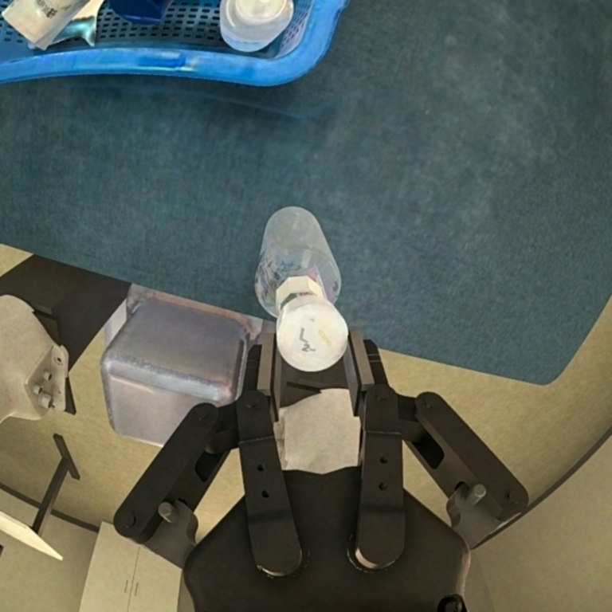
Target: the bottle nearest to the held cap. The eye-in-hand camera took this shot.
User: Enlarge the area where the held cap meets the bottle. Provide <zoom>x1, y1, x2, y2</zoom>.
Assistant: <zoom>230, 250, 360, 380</zoom>
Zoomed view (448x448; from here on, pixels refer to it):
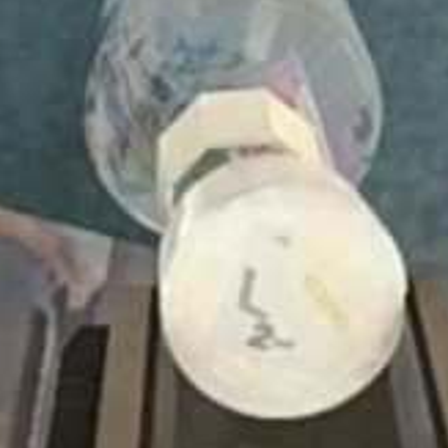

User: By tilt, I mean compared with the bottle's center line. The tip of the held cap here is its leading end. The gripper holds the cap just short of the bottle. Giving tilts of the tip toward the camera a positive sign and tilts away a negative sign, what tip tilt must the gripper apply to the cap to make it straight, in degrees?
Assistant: +15°

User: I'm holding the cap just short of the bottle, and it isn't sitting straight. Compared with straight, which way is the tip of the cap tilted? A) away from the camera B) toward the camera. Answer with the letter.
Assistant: A

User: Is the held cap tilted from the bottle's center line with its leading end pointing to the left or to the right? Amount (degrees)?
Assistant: left, 4°

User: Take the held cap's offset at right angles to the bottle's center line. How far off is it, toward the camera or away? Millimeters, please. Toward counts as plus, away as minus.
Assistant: -3.8 mm

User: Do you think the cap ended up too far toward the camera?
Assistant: No

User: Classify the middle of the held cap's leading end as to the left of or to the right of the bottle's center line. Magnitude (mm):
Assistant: right, 2.9 mm

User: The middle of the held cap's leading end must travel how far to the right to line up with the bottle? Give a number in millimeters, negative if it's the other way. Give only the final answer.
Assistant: -2.9

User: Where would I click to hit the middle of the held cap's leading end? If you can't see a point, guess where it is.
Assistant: (269, 260)

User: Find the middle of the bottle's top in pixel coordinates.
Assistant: (244, 212)

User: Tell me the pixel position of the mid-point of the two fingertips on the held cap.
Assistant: (284, 357)

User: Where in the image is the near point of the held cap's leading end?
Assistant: (255, 153)

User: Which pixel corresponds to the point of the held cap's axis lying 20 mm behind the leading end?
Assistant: (285, 305)

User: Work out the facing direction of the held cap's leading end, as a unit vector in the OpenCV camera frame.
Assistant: [-0.10, -0.24, 0.97]

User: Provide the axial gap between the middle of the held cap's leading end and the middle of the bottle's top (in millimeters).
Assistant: 8.2 mm
